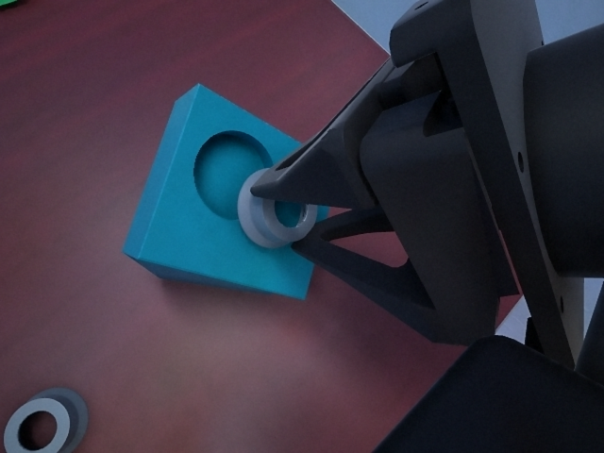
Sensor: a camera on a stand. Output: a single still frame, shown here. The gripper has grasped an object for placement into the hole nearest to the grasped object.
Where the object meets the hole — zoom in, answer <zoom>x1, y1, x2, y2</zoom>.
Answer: <zoom>110, 70, 390, 350</zoom>
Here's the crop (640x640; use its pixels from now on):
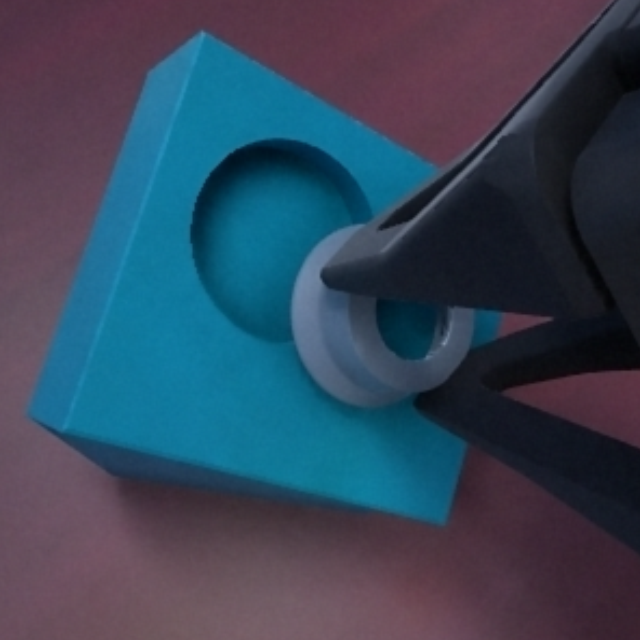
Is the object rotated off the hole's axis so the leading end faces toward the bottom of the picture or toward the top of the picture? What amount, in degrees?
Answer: 2° down
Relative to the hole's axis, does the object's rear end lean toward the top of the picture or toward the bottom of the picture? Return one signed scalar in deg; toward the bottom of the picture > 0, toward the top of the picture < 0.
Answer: -2
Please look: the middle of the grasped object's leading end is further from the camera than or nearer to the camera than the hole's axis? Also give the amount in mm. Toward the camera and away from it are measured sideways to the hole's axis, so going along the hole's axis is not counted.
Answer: 15.1 mm further
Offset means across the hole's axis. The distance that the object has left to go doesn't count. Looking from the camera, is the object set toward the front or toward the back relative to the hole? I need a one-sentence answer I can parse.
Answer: It is set toward the back.
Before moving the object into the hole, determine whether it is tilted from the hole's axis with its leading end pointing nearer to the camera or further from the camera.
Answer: Nearer
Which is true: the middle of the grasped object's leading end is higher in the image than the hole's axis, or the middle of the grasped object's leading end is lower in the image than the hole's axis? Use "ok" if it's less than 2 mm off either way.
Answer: Lower
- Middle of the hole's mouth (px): (291, 242)
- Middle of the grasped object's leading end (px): (371, 316)
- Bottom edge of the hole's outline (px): (301, 344)
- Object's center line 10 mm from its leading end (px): (399, 314)
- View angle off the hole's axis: 27°
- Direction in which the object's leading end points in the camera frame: [-0.63, 0.00, 0.78]
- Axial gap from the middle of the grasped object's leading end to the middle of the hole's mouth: 3.2 mm
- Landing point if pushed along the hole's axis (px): (363, 316)
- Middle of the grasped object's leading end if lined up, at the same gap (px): (299, 241)
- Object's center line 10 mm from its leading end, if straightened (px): (398, 316)
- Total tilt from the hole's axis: 3°
